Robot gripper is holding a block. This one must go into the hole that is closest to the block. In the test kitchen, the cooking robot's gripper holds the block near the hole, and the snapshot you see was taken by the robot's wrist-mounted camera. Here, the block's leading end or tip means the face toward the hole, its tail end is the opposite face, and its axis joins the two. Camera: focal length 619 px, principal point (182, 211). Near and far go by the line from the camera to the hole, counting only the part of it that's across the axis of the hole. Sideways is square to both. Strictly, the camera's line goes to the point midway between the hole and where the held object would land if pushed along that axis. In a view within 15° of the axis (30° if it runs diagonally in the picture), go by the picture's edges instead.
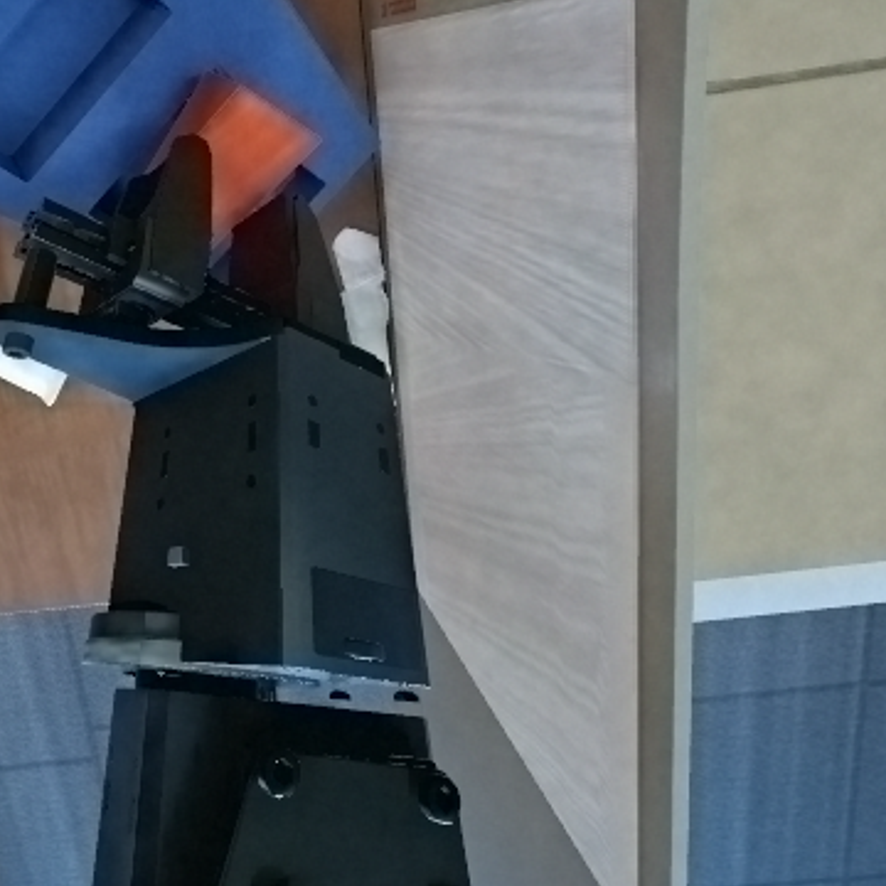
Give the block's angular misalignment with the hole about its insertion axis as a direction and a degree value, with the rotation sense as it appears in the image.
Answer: anticlockwise 10 deg
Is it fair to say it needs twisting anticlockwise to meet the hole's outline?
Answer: No
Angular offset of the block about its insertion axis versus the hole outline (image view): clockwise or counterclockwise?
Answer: counterclockwise
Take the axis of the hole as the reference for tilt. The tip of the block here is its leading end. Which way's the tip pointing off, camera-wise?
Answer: Away from the camera.
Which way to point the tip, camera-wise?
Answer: Toward the camera.
